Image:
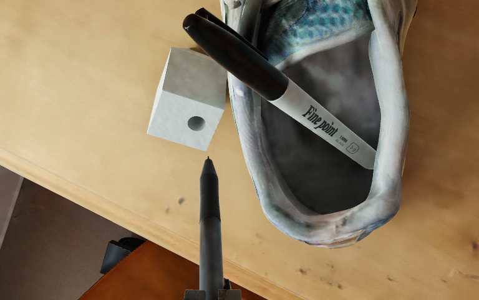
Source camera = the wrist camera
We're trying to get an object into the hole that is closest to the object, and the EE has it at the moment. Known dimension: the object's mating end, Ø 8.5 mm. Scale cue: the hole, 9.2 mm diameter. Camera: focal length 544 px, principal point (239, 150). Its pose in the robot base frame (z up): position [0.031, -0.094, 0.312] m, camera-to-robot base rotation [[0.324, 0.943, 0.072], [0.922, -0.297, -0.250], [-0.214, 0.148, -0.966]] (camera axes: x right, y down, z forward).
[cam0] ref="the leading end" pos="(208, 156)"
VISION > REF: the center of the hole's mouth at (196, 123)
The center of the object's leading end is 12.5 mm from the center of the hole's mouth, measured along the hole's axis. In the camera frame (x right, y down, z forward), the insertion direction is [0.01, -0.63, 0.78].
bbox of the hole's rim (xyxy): [187, 116, 205, 131]
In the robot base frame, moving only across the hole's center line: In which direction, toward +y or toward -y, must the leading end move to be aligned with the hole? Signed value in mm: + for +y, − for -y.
-1.5
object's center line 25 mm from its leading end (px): (209, 186)
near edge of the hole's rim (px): (197, 116)
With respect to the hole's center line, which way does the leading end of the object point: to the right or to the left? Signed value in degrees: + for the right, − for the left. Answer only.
-4.3
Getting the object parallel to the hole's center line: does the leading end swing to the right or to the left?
right
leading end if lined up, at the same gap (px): (194, 139)
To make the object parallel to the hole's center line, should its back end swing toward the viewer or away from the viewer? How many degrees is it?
6.4° away
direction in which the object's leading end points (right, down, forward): [-0.08, -0.54, 0.84]
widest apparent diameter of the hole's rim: 18 px
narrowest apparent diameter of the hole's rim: 15 px
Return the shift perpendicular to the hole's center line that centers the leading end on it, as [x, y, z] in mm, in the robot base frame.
[-10.4, -1.5, 6.5]
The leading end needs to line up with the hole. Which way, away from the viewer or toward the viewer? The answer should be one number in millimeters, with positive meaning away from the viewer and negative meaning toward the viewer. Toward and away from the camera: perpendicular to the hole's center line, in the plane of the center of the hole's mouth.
-9.9
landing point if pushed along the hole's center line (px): (209, 140)
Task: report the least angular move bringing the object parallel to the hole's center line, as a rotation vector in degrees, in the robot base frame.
[6, 3, -4]
